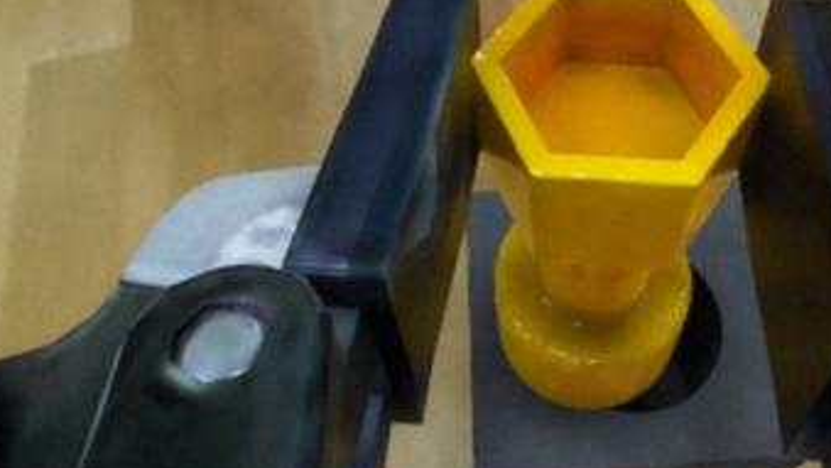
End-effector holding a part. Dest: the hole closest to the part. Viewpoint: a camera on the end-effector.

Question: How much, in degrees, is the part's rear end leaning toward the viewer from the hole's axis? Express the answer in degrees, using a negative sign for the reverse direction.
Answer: 0
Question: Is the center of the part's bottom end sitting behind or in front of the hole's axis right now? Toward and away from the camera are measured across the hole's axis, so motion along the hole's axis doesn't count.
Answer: In front
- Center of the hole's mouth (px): [631, 320]
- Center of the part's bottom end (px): [586, 322]
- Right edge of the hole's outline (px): [722, 342]
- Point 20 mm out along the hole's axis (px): [645, 271]
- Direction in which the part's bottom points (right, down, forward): [0.01, 0.55, 0.84]
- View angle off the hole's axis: 21°
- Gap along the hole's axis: 0.3 mm
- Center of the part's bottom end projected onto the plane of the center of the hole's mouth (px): [586, 322]
